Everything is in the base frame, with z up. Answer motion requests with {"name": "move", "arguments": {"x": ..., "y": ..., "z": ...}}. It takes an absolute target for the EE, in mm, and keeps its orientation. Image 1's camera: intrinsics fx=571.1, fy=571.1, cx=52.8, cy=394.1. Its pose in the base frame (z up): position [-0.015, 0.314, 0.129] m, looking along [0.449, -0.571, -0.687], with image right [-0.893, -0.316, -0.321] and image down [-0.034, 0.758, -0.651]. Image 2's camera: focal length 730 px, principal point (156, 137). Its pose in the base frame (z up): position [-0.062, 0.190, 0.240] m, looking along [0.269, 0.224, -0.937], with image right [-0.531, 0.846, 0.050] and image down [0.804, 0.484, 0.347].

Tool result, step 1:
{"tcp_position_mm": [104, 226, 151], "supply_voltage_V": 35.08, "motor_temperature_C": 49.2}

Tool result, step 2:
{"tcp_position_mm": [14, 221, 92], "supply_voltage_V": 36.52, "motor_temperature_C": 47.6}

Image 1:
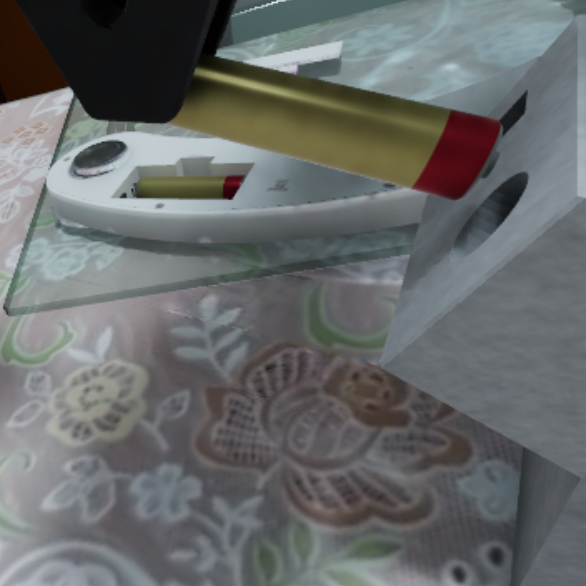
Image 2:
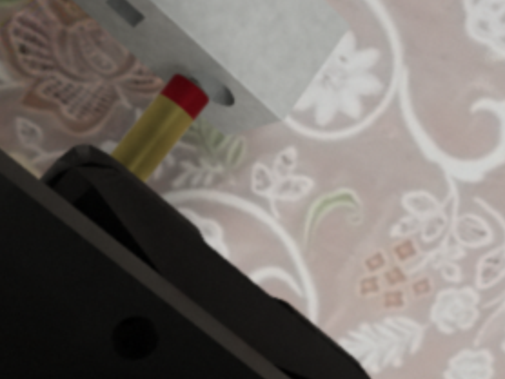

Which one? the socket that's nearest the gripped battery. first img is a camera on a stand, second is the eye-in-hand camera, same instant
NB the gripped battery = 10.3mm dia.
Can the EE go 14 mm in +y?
{"name": "move", "arguments": {"x": 14, "y": 235, "z": 92}}
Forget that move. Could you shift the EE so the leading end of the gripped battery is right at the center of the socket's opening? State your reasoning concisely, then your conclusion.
Now at [14, 221, 92]
Move by [0, 5, -5]
x: 14 + 0 = 14
y: 221 + 5 = 226
z: 92 - 5 = 87
=> {"name": "move", "arguments": {"x": 14, "y": 226, "z": 87}}
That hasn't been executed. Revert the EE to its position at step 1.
{"name": "move", "arguments": {"x": 104, "y": 226, "z": 151}}
